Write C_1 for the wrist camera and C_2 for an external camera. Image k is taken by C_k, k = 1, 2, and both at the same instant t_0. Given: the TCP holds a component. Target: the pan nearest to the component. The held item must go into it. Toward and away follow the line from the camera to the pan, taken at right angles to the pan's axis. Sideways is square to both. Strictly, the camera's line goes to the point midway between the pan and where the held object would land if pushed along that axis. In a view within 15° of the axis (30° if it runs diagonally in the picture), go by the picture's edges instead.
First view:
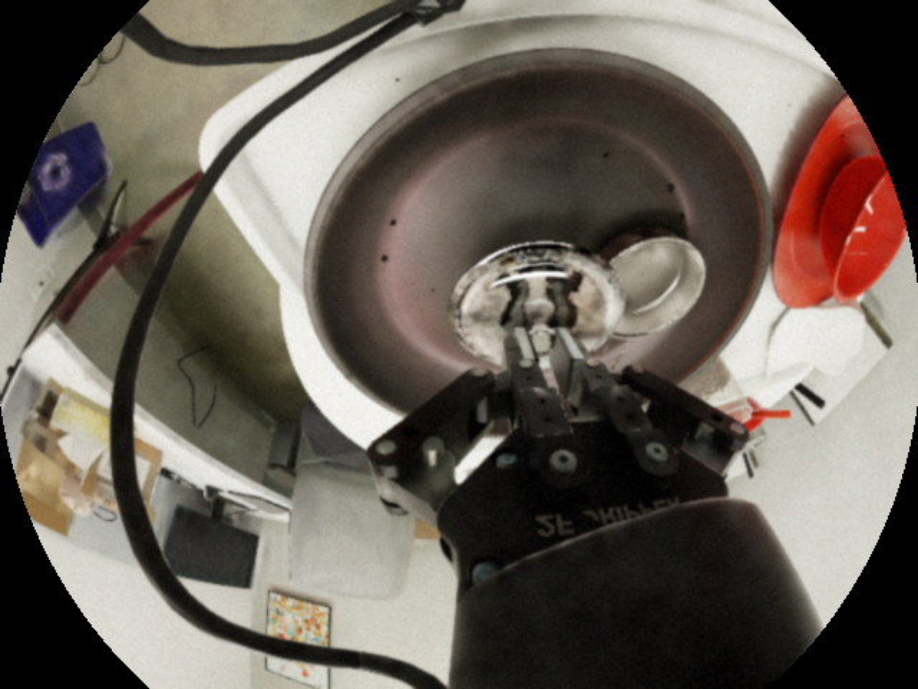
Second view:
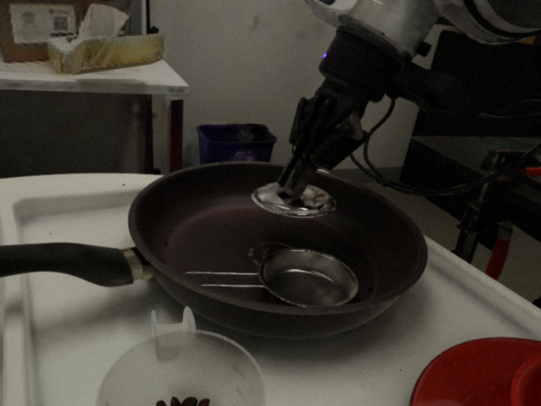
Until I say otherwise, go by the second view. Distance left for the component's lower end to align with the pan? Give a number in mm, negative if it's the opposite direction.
+13
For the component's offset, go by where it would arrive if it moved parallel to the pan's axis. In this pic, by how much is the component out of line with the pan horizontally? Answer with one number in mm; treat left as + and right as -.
-13 mm
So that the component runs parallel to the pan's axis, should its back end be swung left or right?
Right
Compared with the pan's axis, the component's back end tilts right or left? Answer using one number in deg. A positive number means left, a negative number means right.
+3
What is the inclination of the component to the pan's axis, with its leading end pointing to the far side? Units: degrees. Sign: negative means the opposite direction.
-4
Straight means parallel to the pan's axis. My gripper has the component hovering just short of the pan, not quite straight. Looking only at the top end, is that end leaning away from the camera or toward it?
Away from the camera.
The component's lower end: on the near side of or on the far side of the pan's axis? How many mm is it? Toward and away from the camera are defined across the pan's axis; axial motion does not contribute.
Far side, 30 mm
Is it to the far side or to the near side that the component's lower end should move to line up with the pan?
Near side
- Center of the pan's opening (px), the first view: (566, 337)
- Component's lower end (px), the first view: (538, 316)
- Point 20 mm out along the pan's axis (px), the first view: (573, 363)
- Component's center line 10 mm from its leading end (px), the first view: (539, 330)
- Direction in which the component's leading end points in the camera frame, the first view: [0.07, -0.78, 0.63]
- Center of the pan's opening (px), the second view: (279, 213)
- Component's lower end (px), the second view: (293, 200)
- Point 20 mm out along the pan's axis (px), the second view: (282, 197)
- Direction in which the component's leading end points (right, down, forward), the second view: [-0.08, 0.92, 0.38]
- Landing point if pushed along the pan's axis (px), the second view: (293, 203)
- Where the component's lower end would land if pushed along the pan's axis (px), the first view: (536, 310)
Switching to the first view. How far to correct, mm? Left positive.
-13 mm
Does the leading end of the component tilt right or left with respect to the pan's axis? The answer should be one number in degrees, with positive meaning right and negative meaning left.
+4
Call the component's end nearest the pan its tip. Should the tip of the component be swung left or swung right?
It should be swung left.
